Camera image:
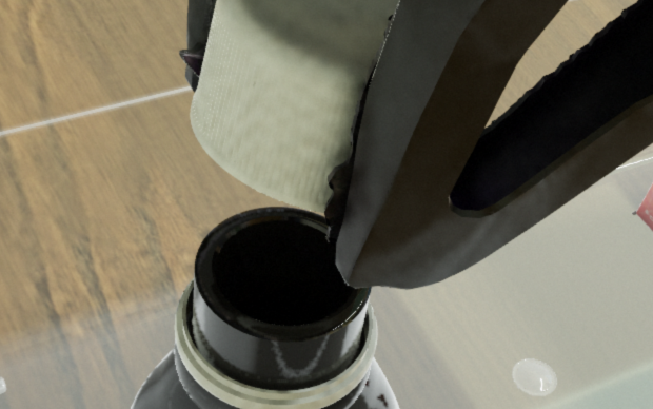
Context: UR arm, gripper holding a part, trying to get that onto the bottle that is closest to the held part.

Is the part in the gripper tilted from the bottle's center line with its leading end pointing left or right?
Left

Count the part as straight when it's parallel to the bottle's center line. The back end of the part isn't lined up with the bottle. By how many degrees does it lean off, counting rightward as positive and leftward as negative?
+7°

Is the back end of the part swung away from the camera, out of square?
Yes

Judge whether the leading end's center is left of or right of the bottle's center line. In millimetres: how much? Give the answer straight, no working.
Right, 1.7 mm

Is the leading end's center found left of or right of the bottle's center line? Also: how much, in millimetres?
Right, 1.7 mm

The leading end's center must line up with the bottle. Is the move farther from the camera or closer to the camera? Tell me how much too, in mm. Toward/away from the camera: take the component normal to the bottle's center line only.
Farther, 2.8 mm

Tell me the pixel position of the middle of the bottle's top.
(284,268)

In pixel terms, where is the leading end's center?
(316,139)

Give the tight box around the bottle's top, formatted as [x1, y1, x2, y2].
[194, 203, 372, 340]

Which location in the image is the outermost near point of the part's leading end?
(310,212)

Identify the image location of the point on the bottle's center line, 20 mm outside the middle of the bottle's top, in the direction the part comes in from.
(299,162)

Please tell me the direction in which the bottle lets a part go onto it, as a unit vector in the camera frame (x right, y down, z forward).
[-0.15, 0.61, 0.78]

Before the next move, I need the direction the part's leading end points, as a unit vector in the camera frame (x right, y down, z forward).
[-0.27, 0.73, 0.63]

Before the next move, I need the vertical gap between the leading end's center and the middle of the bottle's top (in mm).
26.7 mm

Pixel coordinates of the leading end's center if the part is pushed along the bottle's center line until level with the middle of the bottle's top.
(295,286)

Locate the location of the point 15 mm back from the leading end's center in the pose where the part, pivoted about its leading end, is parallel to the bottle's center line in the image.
(332,34)

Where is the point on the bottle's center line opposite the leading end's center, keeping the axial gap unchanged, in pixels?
(304,121)
